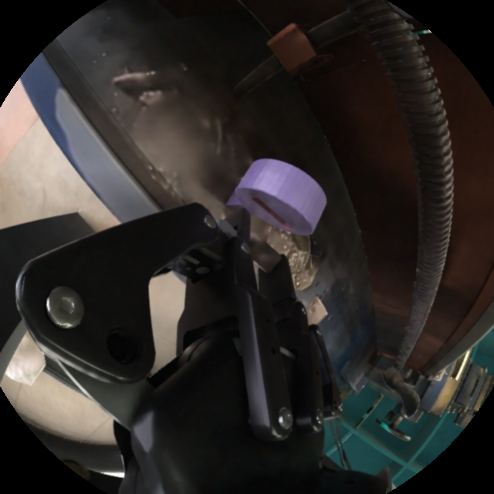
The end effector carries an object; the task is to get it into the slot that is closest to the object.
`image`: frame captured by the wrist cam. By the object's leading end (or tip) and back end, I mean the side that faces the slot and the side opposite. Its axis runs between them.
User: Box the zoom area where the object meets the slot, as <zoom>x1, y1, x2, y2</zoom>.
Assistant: <zoom>220, 170, 320, 270</zoom>
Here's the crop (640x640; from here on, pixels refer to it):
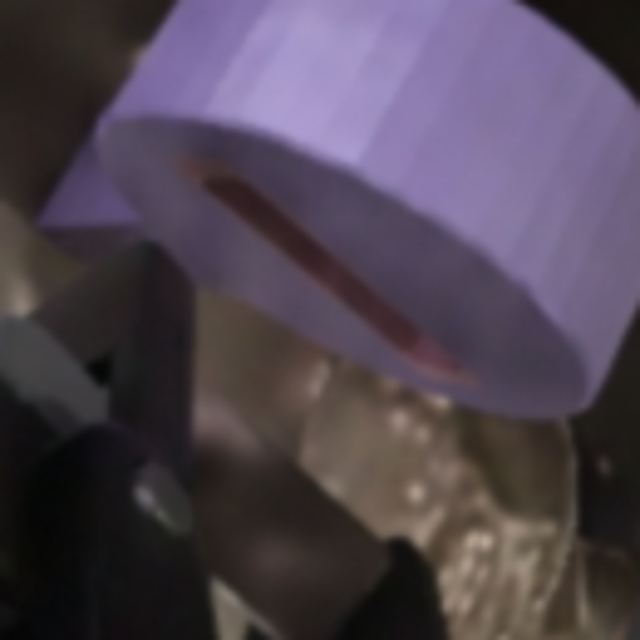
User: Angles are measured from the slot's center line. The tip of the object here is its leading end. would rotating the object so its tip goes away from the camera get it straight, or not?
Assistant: no
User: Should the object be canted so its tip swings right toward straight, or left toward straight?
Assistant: Left
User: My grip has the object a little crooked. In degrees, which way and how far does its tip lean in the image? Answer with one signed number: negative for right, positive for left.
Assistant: -11°
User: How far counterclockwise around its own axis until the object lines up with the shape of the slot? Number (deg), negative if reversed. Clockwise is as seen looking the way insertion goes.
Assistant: -28
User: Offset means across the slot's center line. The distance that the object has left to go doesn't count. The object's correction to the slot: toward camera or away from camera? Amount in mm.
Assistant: Away from camera, 8.5 mm.
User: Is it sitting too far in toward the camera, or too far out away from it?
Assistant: Too far in toward the camera
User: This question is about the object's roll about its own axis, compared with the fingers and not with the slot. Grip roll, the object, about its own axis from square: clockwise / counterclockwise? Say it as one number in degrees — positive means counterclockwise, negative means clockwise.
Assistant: 25
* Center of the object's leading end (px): (252, 433)
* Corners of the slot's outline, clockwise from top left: (191, 178), (241, 177), (467, 373), (413, 363)
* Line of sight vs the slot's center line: 73°
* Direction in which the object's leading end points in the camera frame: [0.64, -0.75, 0.14]
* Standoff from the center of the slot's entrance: 21.3 mm
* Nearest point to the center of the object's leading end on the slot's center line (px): (246, 443)
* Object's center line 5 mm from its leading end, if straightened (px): (228, 476)
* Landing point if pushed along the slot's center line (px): (348, 258)
